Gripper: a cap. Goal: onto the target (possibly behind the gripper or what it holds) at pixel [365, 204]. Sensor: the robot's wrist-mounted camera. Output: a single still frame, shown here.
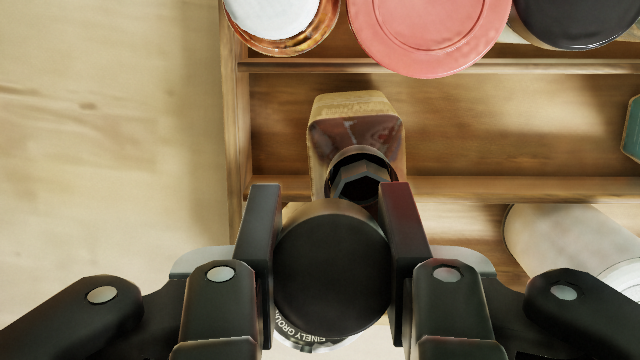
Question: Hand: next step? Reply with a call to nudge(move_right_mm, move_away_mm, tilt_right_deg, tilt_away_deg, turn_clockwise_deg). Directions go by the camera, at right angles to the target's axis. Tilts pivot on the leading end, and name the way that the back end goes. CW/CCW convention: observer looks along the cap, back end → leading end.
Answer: nudge(10.4, 3.1, -1, 6, 0)

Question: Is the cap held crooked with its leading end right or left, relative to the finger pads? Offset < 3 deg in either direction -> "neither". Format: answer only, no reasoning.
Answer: neither

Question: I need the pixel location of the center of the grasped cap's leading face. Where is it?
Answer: (331, 251)

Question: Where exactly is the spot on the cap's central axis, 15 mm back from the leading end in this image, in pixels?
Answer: (331, 270)

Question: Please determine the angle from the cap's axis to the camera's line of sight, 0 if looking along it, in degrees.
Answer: 16.1

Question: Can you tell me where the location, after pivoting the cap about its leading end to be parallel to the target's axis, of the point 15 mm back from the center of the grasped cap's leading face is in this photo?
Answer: (330, 277)

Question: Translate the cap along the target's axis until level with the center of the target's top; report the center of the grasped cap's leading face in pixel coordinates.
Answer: (331, 197)

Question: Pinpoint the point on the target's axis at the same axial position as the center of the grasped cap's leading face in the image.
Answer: (375, 259)
